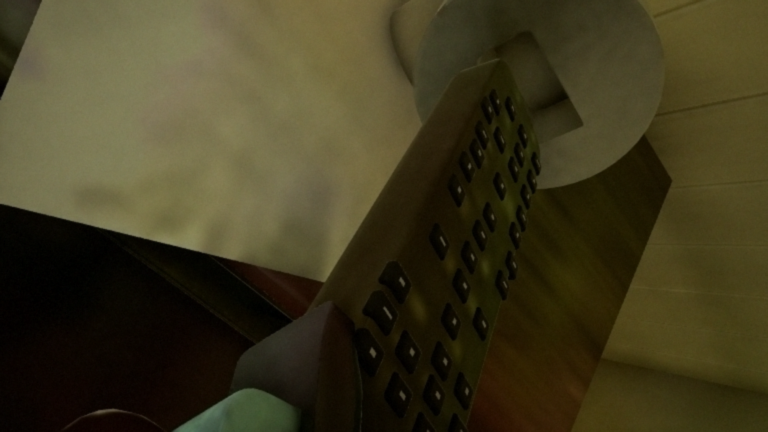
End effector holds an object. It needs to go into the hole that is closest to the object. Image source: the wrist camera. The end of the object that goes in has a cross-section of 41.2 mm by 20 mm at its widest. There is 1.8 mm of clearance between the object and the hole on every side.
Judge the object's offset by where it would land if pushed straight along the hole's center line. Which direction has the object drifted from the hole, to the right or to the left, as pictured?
It has drifted to the left.
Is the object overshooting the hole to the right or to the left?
left
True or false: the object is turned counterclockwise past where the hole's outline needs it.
False
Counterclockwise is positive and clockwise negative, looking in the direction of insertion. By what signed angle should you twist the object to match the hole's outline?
+9°
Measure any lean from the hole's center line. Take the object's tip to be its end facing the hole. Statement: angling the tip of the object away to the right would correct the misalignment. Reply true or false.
false
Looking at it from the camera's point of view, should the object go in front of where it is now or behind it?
behind
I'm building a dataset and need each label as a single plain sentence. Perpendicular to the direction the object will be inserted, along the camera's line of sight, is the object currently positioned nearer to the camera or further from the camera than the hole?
It is positioned nearer to the camera.
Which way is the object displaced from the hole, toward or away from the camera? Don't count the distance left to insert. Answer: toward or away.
toward
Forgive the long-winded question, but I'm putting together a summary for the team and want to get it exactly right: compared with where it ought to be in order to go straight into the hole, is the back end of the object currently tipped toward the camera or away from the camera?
Away
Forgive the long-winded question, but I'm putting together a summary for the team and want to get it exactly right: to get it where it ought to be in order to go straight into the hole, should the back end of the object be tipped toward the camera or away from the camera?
Toward
